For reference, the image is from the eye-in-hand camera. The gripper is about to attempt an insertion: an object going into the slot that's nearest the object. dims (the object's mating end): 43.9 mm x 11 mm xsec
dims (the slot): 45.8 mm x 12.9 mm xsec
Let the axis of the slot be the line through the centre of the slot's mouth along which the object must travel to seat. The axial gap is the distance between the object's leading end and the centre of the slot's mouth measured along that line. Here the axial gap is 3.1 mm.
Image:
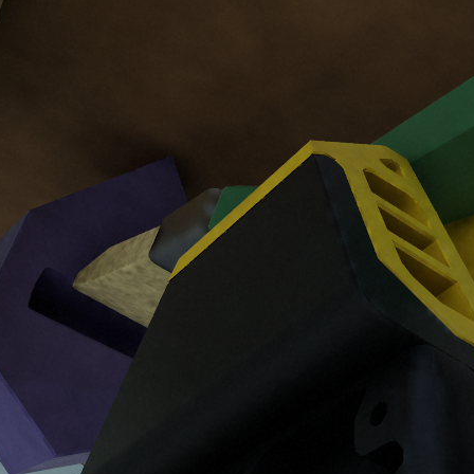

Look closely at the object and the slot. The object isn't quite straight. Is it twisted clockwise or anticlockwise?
clockwise
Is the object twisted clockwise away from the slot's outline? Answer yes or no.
Yes
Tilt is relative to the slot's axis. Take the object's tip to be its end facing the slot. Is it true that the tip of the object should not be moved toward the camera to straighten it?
No
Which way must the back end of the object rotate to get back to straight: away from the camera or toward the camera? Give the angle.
Away from the camera, 3°
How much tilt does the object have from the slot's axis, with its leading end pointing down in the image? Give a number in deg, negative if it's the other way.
-2
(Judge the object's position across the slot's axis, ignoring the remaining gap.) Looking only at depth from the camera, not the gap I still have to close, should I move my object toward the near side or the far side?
Toward the near side.
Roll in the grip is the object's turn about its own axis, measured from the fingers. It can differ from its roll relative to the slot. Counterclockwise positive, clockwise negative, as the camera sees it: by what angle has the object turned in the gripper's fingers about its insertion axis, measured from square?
-2°
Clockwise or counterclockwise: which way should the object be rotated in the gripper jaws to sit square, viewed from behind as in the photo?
Counterclockwise
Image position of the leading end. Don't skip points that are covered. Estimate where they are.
(141, 315)
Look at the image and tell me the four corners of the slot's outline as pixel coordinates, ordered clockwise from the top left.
(44, 264), (184, 335), (170, 376), (25, 306)
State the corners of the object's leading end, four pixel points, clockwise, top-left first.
(78, 270), (209, 341), (203, 359), (69, 287)
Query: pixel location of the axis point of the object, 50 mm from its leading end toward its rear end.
(227, 273)
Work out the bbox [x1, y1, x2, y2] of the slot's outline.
[25, 264, 184, 376]
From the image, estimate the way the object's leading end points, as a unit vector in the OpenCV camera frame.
[-0.54, 0.38, 0.75]
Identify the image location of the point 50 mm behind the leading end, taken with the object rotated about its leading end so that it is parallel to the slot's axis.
(231, 261)
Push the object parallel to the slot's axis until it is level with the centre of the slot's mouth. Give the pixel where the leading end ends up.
(137, 318)
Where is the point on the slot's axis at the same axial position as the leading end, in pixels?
(112, 318)
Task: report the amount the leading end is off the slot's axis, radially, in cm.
0.88 cm
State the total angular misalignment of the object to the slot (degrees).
4°
